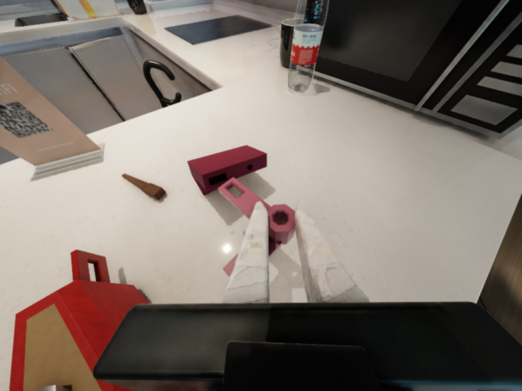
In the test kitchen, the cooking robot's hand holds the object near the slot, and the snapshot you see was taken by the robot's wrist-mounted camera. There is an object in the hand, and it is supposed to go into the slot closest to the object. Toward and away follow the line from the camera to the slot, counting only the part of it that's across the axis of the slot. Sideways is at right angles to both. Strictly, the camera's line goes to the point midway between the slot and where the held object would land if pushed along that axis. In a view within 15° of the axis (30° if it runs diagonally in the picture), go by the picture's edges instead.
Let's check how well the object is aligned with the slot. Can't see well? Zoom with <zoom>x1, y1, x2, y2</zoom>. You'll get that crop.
<zoom>210, 130, 320, 240</zoom>
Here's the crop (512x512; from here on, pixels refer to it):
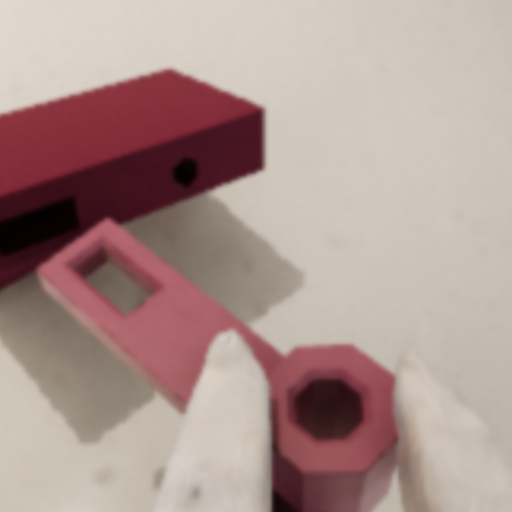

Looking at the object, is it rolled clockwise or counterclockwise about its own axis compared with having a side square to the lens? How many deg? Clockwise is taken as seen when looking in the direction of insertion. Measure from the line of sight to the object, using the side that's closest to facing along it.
clockwise, 19.3°

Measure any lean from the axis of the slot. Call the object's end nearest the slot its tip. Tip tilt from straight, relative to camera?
13.8° toward the camera.

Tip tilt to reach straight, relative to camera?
13.8° away from the camera.

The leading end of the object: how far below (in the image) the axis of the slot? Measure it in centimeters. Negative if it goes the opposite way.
-0.09

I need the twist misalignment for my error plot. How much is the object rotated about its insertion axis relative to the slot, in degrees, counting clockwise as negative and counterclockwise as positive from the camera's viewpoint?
13.8°

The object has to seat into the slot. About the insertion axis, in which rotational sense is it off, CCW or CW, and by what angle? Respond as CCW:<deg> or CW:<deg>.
CCW:13.8
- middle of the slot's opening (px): x=37, y=226
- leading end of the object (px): x=76, y=253
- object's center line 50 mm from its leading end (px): x=236, y=388
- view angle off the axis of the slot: 34.1°
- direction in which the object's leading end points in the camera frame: [-0.71, -0.55, 0.45]
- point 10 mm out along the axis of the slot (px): x=57, y=242
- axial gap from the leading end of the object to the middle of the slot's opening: 1.84 cm
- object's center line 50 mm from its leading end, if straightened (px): x=212, y=365
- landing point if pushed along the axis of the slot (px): x=39, y=222
